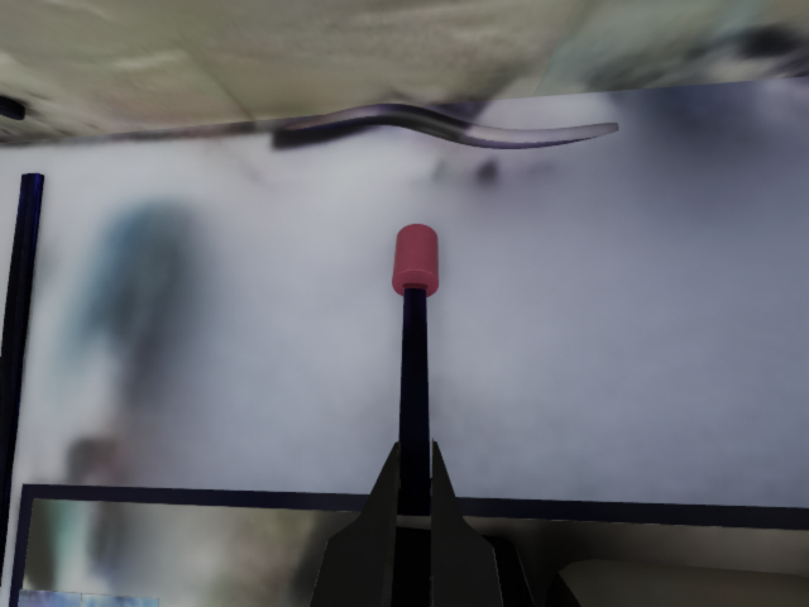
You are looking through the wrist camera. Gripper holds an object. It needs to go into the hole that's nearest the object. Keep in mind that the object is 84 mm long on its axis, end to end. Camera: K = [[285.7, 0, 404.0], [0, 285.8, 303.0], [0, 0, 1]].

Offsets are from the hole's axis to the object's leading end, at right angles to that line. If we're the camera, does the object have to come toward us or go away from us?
away from us

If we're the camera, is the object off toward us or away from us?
toward us

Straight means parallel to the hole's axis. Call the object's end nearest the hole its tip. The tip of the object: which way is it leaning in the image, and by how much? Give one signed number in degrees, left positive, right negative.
2°

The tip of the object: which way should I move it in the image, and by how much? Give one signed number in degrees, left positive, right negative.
-2°
